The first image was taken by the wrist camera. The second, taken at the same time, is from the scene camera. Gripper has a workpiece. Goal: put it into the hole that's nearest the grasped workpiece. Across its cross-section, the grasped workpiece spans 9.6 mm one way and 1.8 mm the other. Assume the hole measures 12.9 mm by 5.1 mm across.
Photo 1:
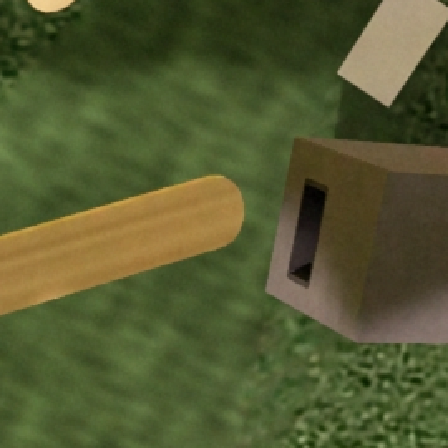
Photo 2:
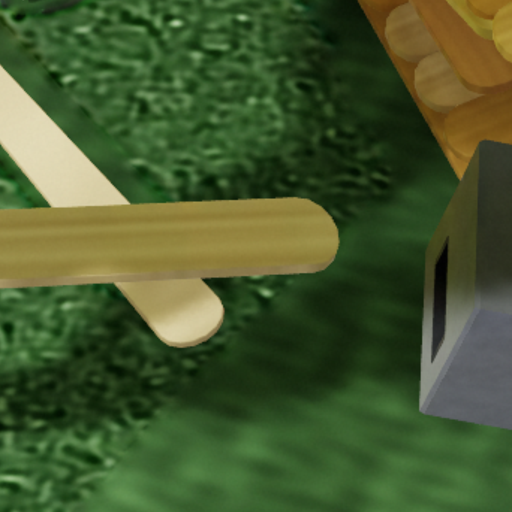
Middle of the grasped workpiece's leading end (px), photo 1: (241, 203)
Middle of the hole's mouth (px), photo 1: (307, 233)
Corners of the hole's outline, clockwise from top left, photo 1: (305, 183), (326, 192), (308, 282), (288, 272)
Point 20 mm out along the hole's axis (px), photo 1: (180, 227)
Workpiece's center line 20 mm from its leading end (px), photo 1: (107, 243)
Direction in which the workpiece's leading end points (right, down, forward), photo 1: [0.90, -0.27, 0.33]
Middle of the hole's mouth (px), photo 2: (439, 299)
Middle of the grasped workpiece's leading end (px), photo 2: (336, 233)
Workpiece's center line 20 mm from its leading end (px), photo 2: (168, 241)
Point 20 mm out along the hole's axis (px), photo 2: (269, 267)
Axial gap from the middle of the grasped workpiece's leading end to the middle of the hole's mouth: 13.2 mm
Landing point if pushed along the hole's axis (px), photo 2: (448, 254)
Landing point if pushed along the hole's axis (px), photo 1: (324, 208)
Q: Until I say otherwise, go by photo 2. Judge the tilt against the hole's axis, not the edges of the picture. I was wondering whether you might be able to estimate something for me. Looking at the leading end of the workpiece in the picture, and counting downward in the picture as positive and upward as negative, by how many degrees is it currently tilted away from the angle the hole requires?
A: -12.4°
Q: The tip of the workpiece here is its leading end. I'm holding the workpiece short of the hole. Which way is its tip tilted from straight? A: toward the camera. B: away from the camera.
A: B
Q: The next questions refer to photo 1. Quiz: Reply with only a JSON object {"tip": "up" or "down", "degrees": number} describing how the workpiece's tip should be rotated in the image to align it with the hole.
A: {"tip": "down", "degrees": 17.2}
